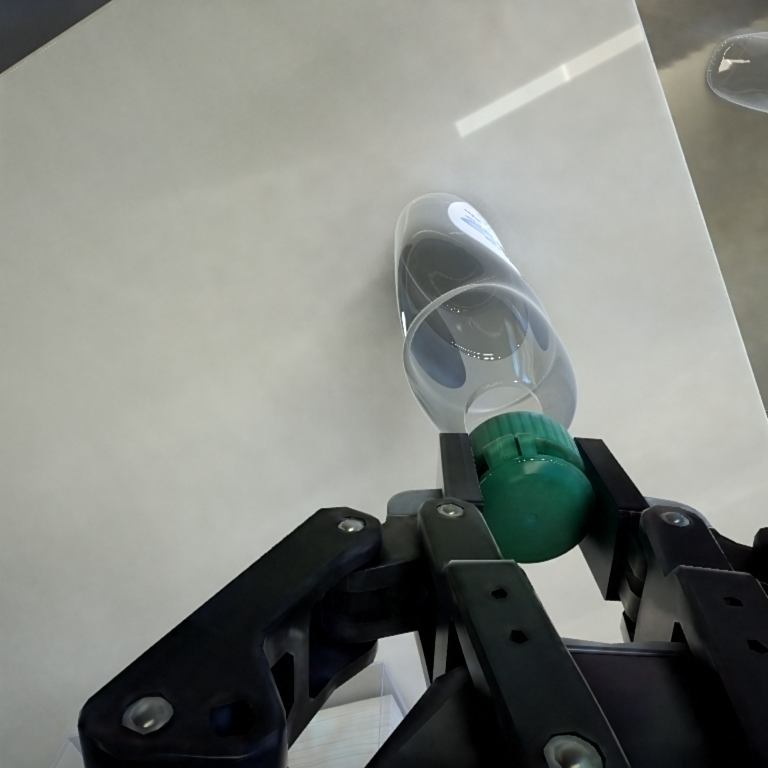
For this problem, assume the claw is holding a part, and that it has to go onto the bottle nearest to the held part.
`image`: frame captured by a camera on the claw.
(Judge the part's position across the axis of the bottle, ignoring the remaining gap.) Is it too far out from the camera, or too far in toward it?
Too far in toward the camera, 6.3 mm.
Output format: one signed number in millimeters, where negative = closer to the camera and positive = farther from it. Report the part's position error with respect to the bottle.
-6.3
